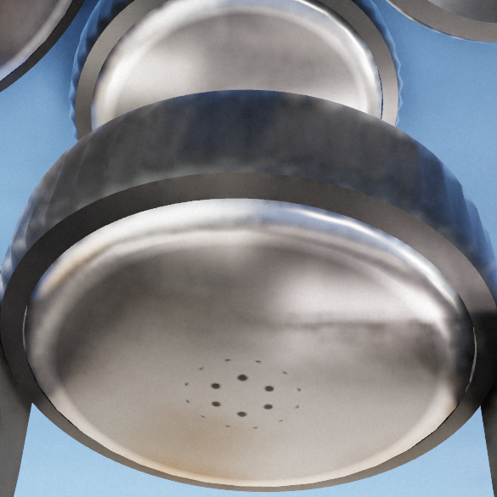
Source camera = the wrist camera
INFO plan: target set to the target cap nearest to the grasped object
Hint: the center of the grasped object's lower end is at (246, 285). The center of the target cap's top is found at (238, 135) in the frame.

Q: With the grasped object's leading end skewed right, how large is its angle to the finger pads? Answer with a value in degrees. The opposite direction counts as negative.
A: -1
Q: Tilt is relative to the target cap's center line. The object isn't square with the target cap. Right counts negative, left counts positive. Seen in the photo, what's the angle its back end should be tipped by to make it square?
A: -6°
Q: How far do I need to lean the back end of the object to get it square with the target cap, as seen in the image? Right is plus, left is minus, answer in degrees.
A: 6°
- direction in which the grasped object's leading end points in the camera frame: [0.08, -0.63, 0.77]
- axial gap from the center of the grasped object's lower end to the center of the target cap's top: 35.0 mm
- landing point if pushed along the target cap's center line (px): (228, 133)
